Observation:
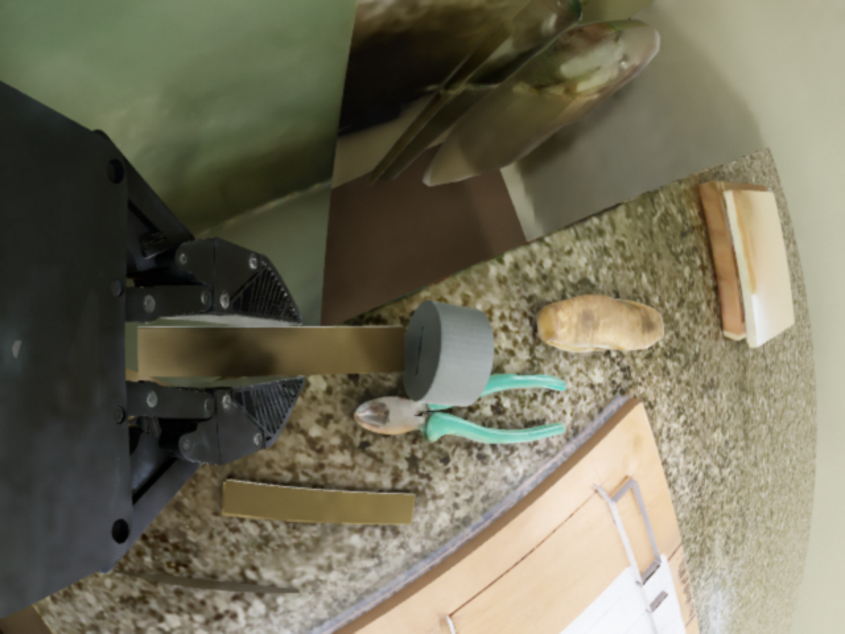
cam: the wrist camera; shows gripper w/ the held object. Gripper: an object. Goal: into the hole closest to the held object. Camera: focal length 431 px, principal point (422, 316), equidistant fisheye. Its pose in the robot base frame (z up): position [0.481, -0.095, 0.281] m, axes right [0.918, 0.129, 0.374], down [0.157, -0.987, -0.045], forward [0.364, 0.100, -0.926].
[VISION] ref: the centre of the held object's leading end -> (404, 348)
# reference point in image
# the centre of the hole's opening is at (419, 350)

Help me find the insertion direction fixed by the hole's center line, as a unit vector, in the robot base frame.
[1.00, 0.00, 0.00]
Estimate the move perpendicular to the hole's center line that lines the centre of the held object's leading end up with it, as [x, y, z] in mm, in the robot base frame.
[0.0, -0.2, 8.2]
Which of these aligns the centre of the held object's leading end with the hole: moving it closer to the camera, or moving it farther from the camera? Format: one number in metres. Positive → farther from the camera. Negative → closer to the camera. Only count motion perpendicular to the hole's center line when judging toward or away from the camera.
-0.0082
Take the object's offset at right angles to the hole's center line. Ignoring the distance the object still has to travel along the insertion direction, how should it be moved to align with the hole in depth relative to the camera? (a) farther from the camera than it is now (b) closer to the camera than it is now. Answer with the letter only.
b
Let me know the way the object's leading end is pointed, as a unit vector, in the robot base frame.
[0.99, 0.16, 0.00]
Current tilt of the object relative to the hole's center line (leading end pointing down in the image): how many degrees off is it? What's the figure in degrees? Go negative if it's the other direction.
-9.1
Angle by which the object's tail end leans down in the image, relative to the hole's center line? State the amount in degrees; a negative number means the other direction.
9.1
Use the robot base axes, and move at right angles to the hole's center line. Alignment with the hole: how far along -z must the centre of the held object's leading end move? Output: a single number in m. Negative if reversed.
-0.0082
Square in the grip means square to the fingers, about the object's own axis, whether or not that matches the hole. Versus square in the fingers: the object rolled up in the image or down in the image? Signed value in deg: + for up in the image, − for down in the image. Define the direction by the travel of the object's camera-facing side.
-1.1
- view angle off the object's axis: 70.5 deg
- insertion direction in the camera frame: [0.92, 0.16, 0.36]
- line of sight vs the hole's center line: 68.4 deg
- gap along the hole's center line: 0.0055 m
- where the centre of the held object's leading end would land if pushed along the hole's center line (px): (413, 349)
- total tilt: 9.1 deg
